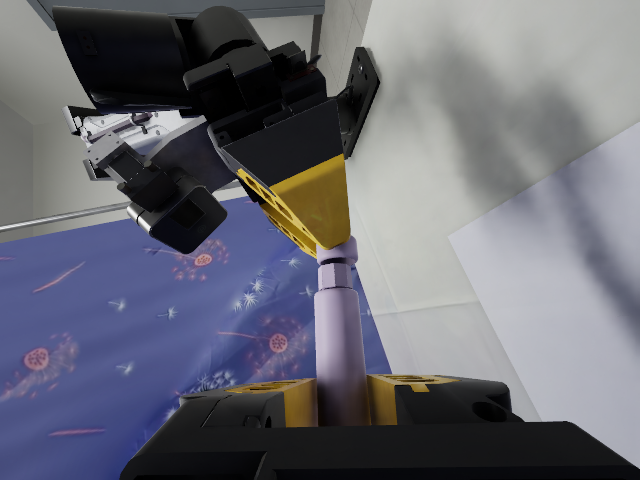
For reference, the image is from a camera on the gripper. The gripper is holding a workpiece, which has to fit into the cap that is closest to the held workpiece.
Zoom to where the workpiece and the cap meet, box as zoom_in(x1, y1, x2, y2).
zoom_in(250, 220, 440, 410)
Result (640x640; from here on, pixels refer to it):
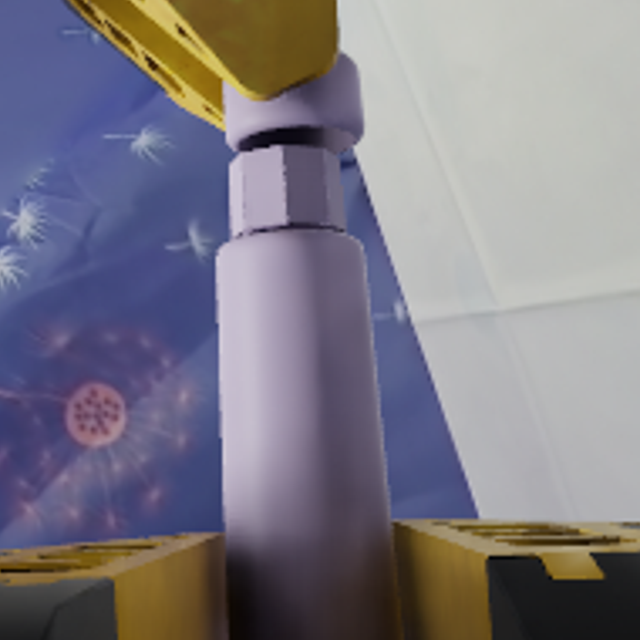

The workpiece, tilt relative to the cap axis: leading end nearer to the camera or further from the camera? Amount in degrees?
Further, 1.2°

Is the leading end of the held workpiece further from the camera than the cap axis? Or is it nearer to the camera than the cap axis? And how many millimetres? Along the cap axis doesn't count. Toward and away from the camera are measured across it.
Nearer, 0.3 mm

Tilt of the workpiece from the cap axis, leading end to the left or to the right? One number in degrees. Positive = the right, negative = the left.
+0.3
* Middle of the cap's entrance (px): (296, 144)
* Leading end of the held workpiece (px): (283, 162)
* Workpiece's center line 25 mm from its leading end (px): (294, 332)
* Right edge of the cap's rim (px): (356, 140)
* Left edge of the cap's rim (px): (236, 148)
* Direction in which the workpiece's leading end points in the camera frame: [-0.04, -0.92, 0.40]
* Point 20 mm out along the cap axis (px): (306, 276)
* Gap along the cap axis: 2.8 mm
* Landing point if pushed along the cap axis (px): (282, 144)
